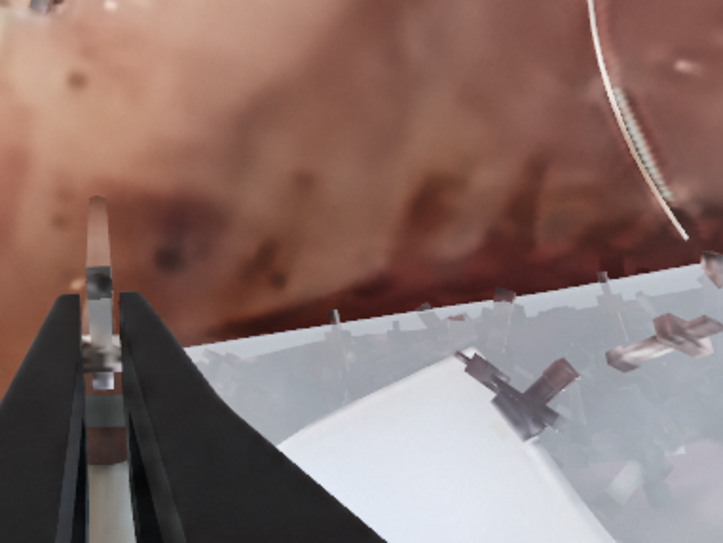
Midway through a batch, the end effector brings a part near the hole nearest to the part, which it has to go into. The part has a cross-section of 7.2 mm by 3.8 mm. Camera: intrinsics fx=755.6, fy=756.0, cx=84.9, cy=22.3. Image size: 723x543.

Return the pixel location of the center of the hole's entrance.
[100, 410]

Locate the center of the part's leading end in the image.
[103, 385]

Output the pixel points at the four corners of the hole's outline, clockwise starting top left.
[70, 396], [130, 394], [132, 426], [69, 427]

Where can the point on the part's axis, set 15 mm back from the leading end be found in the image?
[99, 301]

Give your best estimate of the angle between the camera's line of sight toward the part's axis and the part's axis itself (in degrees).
45°

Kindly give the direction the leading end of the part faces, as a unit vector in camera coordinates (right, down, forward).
[0.04, 0.94, 0.34]

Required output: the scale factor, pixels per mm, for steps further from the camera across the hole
5.9

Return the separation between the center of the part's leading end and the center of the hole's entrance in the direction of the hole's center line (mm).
2 mm

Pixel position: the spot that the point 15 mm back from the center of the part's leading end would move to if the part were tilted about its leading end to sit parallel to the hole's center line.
[100, 303]

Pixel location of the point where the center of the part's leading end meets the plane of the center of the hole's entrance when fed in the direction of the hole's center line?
[103, 397]

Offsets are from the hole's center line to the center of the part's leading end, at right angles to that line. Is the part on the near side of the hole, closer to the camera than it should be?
No

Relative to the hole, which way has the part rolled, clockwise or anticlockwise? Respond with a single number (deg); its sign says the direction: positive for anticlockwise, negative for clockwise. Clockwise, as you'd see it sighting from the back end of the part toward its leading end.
1

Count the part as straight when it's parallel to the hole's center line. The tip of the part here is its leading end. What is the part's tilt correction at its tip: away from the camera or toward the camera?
The tip needs 2° away from the camera.

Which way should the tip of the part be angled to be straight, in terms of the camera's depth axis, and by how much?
Away from the camera, 2°
